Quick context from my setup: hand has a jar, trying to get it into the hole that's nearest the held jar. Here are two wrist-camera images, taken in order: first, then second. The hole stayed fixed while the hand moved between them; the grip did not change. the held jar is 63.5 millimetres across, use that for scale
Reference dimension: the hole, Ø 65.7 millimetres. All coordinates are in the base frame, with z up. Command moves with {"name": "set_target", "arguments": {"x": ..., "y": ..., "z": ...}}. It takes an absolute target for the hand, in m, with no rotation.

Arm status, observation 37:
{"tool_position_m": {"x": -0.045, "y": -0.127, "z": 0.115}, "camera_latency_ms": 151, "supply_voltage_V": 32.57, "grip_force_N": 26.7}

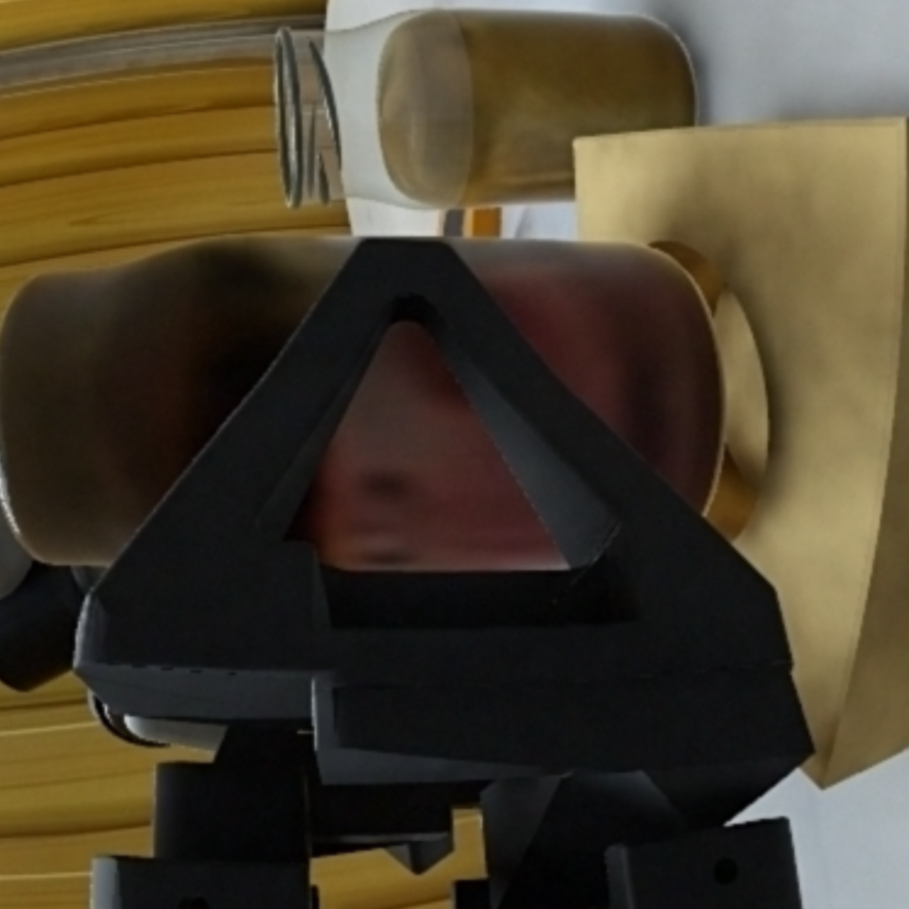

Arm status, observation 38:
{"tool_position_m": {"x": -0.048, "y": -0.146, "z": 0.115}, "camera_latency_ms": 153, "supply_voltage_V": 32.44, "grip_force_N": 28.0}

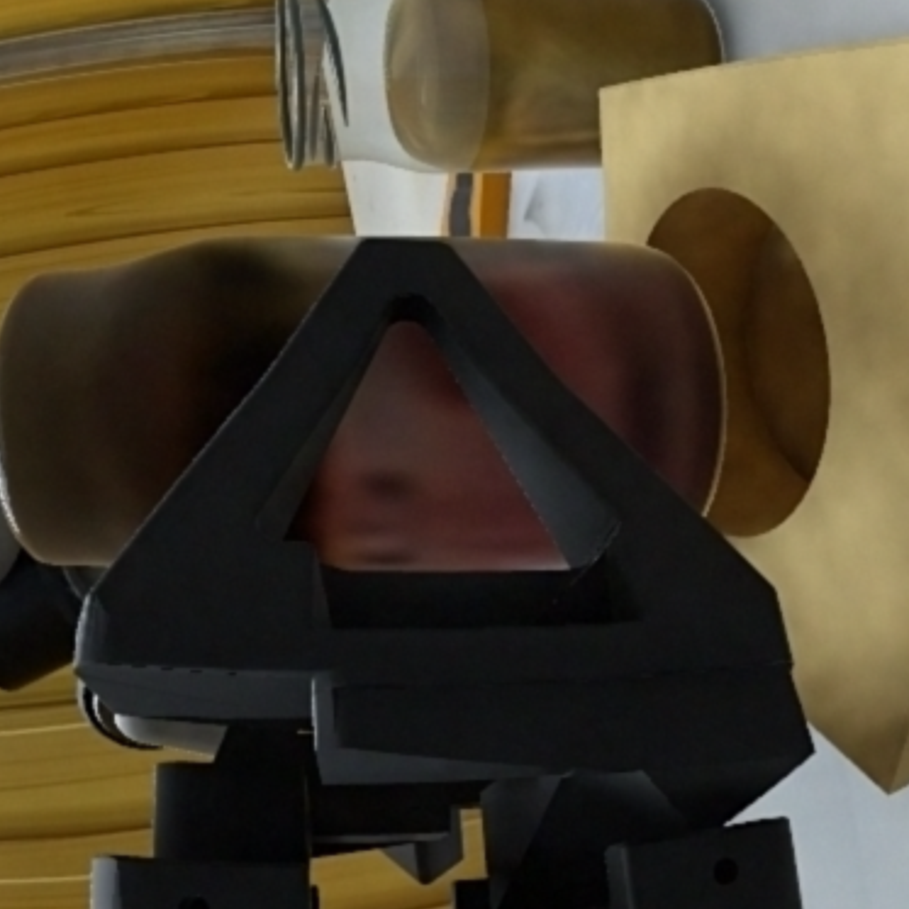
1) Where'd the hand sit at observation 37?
{"x": -0.045, "y": -0.127, "z": 0.115}
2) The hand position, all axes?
{"x": -0.048, "y": -0.146, "z": 0.115}
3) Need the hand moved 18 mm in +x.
{"name": "set_target", "arguments": {"x": -0.030, "y": -0.146, "z": 0.115}}
